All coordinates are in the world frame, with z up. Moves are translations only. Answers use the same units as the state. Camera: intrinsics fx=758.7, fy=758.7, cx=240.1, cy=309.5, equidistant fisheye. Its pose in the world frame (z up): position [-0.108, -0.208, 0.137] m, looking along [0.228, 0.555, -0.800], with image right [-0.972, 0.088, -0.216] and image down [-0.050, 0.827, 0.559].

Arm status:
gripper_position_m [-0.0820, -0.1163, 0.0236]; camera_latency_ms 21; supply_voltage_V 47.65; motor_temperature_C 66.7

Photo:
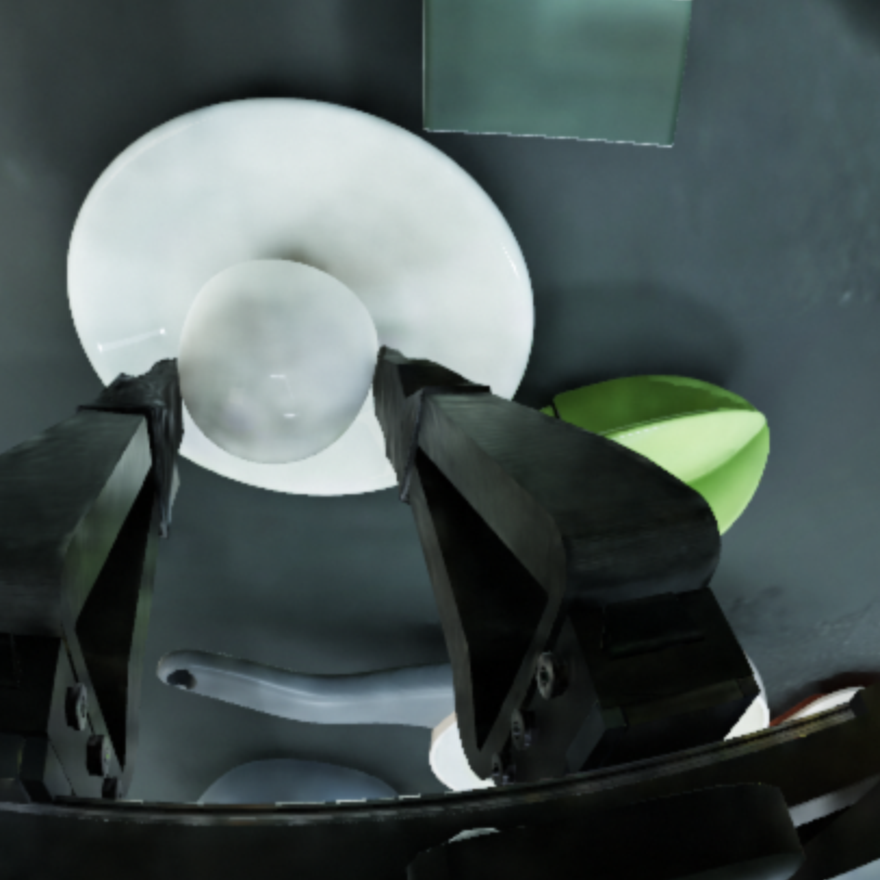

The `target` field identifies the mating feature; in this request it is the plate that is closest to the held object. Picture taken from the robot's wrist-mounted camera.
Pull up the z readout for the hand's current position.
0.0236 m

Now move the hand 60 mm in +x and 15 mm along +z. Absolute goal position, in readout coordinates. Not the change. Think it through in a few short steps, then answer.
Now at [-0.0820, -0.1163, 0.0236]
Move by [0.0600, 0.0000, 0.0150]
x: -0.0820 + 0.0600 = -0.0220
y: -0.1163 + 0.0000 = -0.1163
z: 0.0236 + 0.0150 = 0.0386
Answer: [-0.0220, -0.1163, 0.0386]

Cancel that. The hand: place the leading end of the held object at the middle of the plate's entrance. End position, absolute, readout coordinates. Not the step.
[-0.0815, -0.1128, 0.0161]
